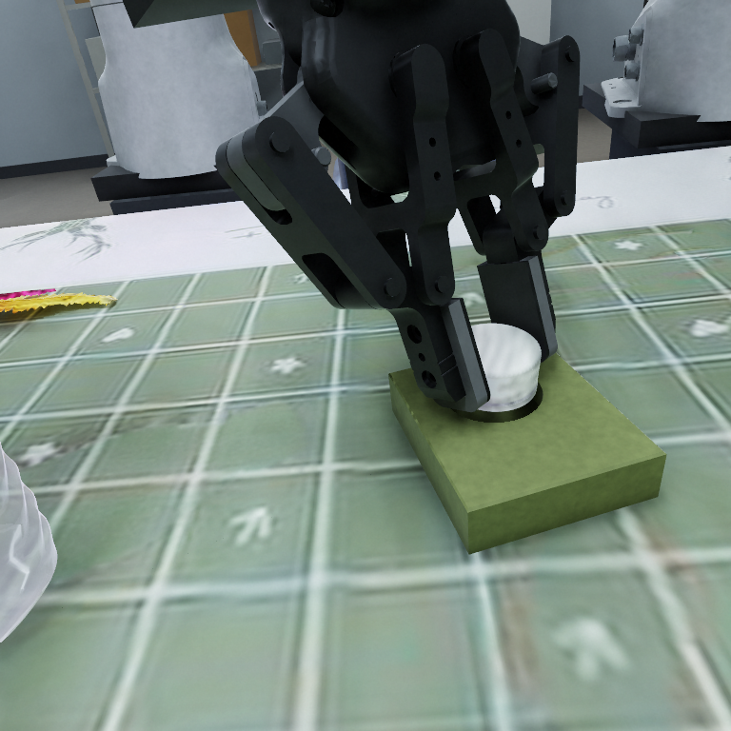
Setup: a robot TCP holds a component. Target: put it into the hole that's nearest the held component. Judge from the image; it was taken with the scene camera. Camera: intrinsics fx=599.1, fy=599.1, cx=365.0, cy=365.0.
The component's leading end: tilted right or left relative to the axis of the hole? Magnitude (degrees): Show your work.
Leading end at (491,383)
10 mm back along its center line: (493,360)
If it were straight, that would be at (491,359)
The difference has a component of 1.8 px right
At about 2.93 px/mm, that's 1.8 / 2.93 = 0.6 mm
Its tail end leans asin(0.6 / 10) = 3° that way, so its leading end points left
Final answer: 3° left
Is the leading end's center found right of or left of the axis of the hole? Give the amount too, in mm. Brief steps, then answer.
Leading end at (491,383), hole at (492,392)
Gap along the axis ≈ 4.0 mm
Pushed straight in, it lands at (491,392)
Its miss has a component of 0.6 px left
Scale that way ≈ 2.83 px/mm
Offset = 0.6 / 2.83 = 0.2 mm
Final answer: 0.2 mm left
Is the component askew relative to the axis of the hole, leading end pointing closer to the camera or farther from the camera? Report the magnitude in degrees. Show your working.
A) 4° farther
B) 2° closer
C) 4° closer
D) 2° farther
If it were straight, the component would be seen about 55° from end-on
It's seen about 51° from end-on
Its tail end leans 55 - 51 = 4° closer to the camera, so its leading end points farther from the camera
Final answer: A
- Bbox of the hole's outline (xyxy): [443, 365, 543, 422]
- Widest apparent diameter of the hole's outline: 100 px
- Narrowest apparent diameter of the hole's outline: 57 px
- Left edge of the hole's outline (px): (443,391)
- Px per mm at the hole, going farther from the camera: 1.6
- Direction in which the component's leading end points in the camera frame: [0.06, 0.80, 0.60]
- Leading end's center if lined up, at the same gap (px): (492,383)
